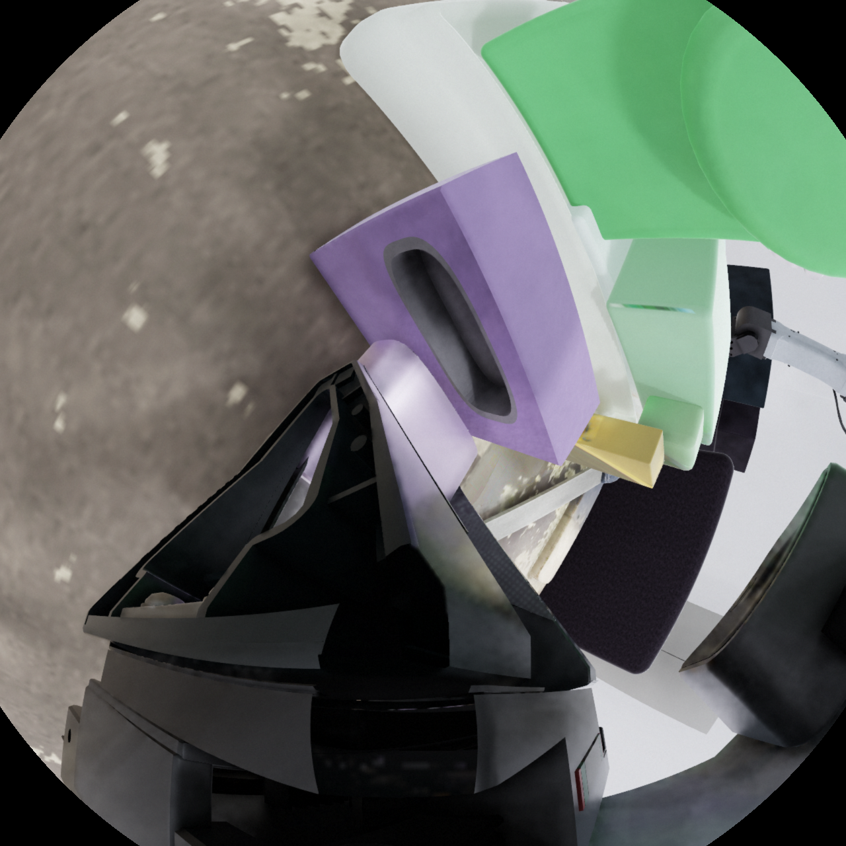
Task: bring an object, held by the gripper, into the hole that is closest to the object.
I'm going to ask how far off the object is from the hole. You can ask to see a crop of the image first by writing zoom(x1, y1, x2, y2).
zoom(290, 160, 640, 510)
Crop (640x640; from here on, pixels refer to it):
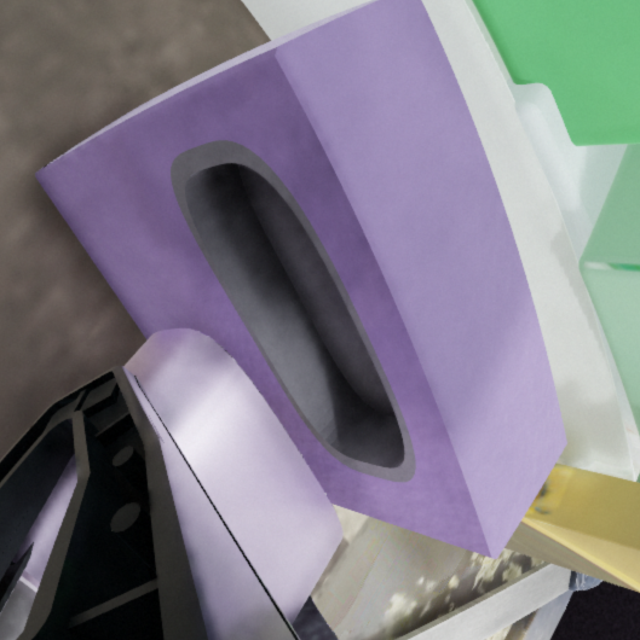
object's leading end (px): (258, 440)
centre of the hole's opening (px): (301, 332)
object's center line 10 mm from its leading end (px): (228, 483)
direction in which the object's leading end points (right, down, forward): [0.52, -0.75, 0.42]
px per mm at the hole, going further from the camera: 3.5
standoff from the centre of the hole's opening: 8.9 mm
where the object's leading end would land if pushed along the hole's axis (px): (289, 407)
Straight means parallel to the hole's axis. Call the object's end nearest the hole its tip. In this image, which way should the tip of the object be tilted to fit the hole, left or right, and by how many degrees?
Right, 7 degrees
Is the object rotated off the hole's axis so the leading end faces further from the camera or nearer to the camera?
further
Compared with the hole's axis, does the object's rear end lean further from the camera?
no
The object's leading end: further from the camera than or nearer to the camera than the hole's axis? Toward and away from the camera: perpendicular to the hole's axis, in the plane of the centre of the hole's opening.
further
